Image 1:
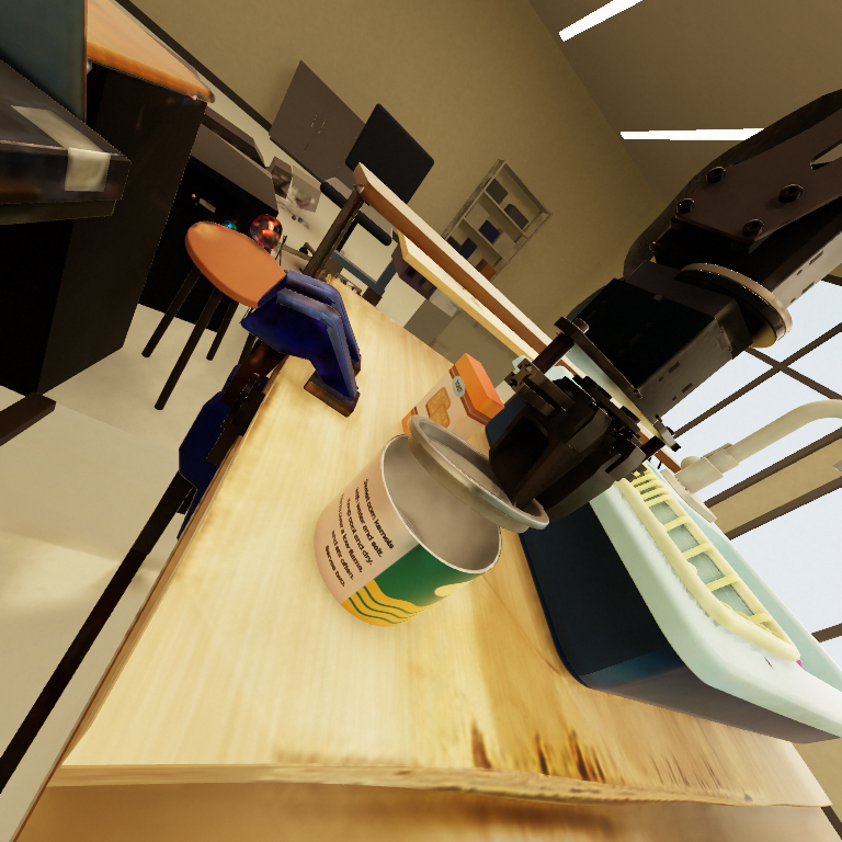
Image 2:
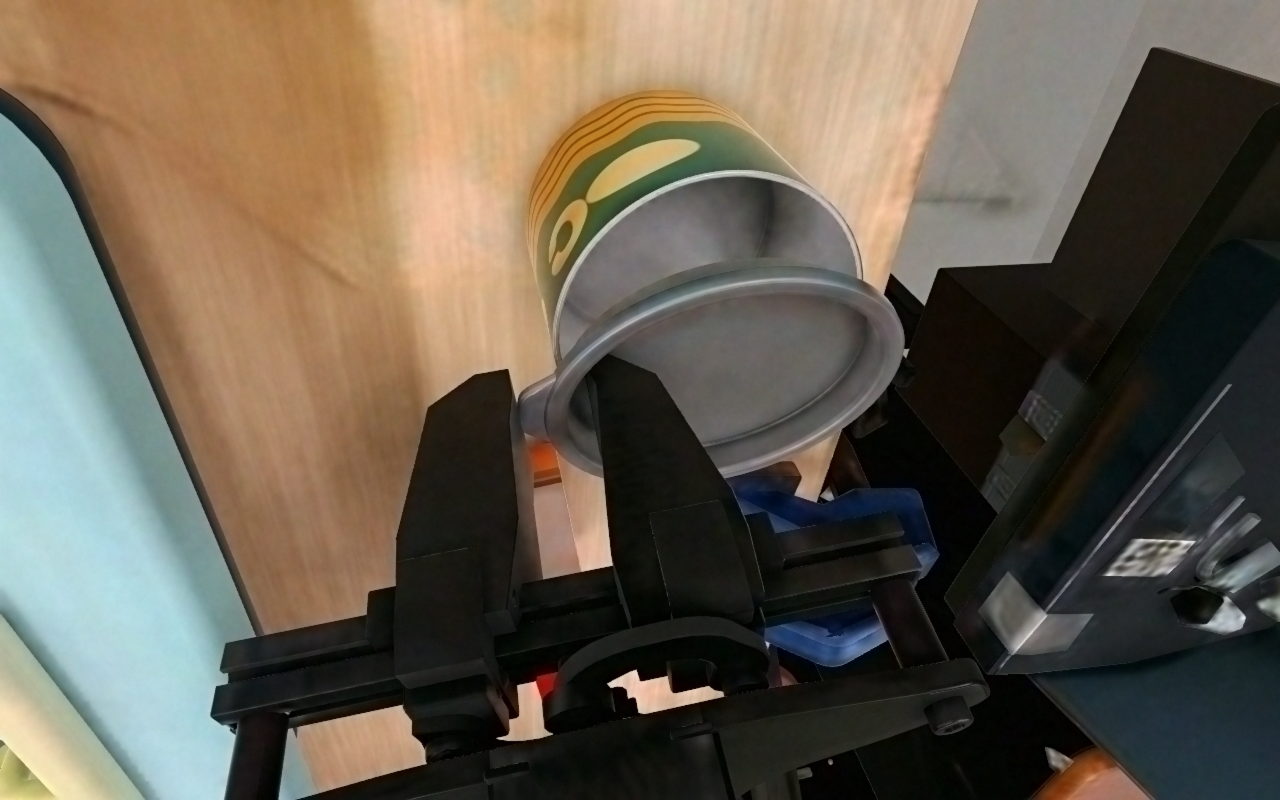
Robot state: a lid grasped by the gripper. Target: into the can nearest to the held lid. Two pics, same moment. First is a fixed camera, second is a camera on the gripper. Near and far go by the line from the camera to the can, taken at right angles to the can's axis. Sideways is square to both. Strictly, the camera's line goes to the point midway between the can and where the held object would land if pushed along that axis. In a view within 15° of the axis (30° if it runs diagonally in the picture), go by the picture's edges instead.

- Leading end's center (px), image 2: x=714, y=364
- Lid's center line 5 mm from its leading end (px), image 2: x=720, y=385
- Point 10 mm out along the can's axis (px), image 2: x=728, y=355
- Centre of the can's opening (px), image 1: x=445, y=495
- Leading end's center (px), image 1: x=465, y=480
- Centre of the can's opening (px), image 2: x=712, y=327
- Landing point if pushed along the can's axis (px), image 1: x=449, y=494
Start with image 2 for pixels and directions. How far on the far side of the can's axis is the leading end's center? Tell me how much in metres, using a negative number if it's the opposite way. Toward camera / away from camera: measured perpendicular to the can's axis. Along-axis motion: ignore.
0.000
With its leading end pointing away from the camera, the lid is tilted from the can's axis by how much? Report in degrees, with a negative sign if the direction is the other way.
-16.2
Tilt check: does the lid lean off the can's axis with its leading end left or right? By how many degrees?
Right, 9.7°
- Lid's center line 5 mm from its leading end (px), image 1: x=473, y=471
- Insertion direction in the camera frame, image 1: [-0.63, 0.64, 0.44]
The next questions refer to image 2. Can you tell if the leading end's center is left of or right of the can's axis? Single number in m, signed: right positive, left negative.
-0.003
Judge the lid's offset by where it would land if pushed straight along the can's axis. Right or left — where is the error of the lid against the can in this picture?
Left
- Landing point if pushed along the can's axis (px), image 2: x=699, y=336
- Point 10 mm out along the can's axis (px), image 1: x=461, y=481
